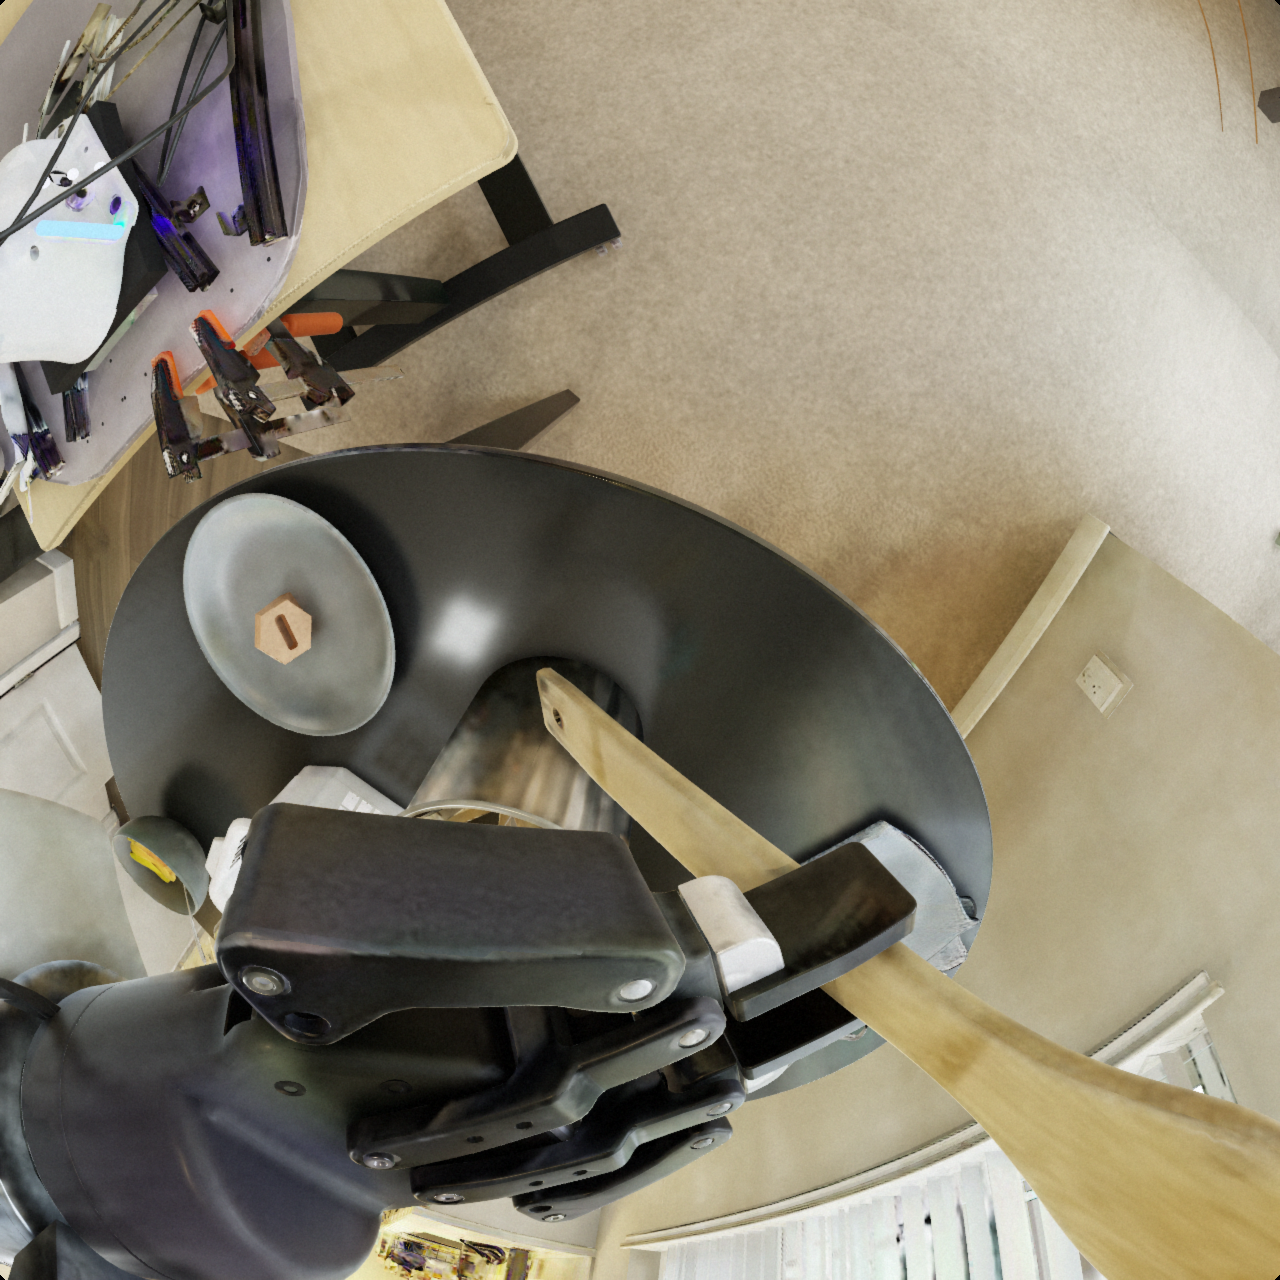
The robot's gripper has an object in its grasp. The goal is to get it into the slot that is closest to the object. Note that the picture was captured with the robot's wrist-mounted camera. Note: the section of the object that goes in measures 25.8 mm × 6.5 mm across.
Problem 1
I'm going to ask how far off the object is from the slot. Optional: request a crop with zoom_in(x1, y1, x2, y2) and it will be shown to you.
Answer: zoom_in(30, 280, 800, 1050)
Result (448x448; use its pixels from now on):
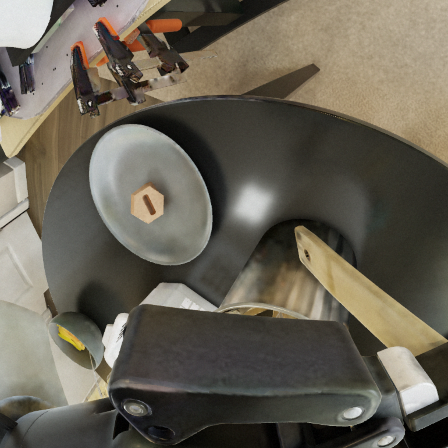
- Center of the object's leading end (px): (300,242)
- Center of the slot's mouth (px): (149,204)
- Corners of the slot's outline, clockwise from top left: (141,196), (147,193), (156,212), (151,216)
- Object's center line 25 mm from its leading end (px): (316,258)
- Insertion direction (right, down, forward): [-0.78, -0.10, 0.61]
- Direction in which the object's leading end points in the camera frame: [-0.49, -0.29, 0.82]
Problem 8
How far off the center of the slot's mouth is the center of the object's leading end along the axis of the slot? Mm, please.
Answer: Hard to tell from this far: probably 270 to 318 mm. A closer look would help.
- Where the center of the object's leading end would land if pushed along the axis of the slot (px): (148,204)
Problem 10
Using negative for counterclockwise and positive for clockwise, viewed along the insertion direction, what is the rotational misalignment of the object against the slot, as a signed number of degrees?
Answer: +10.8°
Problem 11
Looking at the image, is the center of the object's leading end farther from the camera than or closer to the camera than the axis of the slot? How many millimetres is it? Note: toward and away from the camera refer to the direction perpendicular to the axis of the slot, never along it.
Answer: 0.5 mm closer
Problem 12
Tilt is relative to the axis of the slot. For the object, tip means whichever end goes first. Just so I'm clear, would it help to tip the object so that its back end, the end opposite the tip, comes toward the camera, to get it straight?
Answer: No
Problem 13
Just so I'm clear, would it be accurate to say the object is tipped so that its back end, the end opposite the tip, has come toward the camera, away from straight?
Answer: Yes
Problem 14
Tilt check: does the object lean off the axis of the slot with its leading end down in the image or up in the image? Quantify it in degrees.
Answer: 16.2 deg up
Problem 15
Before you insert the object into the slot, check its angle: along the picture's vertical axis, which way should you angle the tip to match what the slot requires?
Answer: Down
